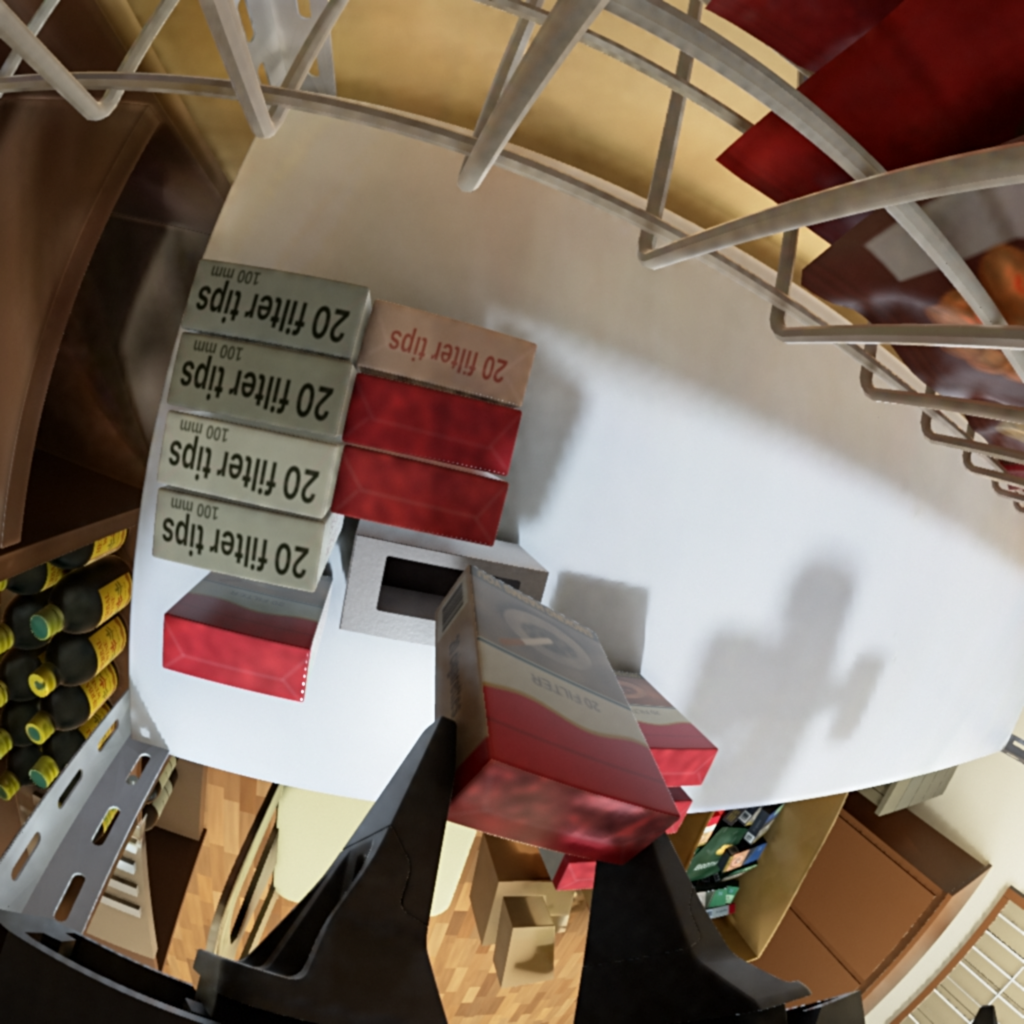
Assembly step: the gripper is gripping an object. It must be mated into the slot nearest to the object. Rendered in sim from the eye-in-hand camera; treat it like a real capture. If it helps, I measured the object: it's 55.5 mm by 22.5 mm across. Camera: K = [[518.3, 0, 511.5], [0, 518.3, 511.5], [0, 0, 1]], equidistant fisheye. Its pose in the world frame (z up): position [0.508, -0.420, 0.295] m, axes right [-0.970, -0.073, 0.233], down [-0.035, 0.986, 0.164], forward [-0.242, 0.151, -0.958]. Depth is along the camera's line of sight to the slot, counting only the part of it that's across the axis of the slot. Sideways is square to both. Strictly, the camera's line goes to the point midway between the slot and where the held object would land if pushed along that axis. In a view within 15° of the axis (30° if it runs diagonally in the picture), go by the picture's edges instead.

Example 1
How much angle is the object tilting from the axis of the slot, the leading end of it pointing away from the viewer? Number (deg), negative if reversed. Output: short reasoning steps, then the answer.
Leading end at (517, 623)
50 mm back along its center line: (541, 716)
If it were straight, that would be at (562, 689)
The difference has a component of 16.4 px away from the viewer
At about 2.93 px/mm, that's 16.4 / 2.93 = 5.6 mm
Its tail end leans asin(5.6 / 50) = 6° that way, so its leading end points toward the viewer
Answer: -6
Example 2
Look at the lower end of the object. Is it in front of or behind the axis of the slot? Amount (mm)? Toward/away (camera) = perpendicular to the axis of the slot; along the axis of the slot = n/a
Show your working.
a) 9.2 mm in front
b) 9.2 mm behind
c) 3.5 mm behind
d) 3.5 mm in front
Leading end at (517, 623), slot at (449, 596)
Gap along the axis ≈ 33.1 mm
Pushed straight in, it lands at (498, 594)
Its miss has a component of 20.8 px away from the viewer
Scale that way ≈ 2.27 px/mm
Offset = 20.8 / 2.27 = 9.2 mm
Answer: b
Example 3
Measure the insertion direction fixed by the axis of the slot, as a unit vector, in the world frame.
[0.00, 0.00, -1.00]
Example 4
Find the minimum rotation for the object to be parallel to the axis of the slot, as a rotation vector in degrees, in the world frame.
[11, -6, 0]
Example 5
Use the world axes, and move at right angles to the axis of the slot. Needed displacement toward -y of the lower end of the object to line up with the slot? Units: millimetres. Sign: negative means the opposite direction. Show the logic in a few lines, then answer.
Move to the right ≈ -18.4 mm, along [-0.87, -0.49, 0.00]
Move away from the viewer ≈ -9.2 mm, along [-0.49, 0.87, 0.00]
y: -18.4 × -0.49 + -9.2 × 0.87 = 1.0 mm
Answer: -1.0
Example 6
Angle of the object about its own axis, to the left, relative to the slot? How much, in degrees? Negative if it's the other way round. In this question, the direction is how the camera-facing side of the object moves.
-18
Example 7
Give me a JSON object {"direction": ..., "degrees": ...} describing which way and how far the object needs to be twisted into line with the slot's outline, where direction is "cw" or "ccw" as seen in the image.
{"direction": "ccw", "degrees": 18}
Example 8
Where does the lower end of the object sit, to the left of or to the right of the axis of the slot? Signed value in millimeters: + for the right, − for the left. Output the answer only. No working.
18.4
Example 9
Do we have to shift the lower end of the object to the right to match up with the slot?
no
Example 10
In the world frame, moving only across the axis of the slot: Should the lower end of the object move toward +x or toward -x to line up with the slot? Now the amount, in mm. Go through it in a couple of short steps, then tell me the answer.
Move to the right ≈ -18.4 mm, along [-0.87, -0.49, 0.00]
Move away from the viewer ≈ -9.2 mm, along [-0.49, 0.87, 0.00]
x: -18.4 × -0.87 + -9.2 × -0.49 = 20.5 mm
Answer: +x, 20.5 mm
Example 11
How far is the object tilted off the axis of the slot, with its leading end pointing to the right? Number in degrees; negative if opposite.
10
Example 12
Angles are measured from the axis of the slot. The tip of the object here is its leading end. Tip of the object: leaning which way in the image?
Right
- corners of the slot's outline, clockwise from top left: (386, 555), (521, 581), (507, 632), (375, 610)
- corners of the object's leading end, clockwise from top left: (469, 562), (595, 631), (559, 674), (434, 611)
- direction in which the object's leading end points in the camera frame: [-0.12, -0.34, 0.93]
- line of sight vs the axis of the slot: 20°
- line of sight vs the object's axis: 33°
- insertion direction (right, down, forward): [-0.23, -0.16, 0.96]
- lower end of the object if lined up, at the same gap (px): (460, 626)
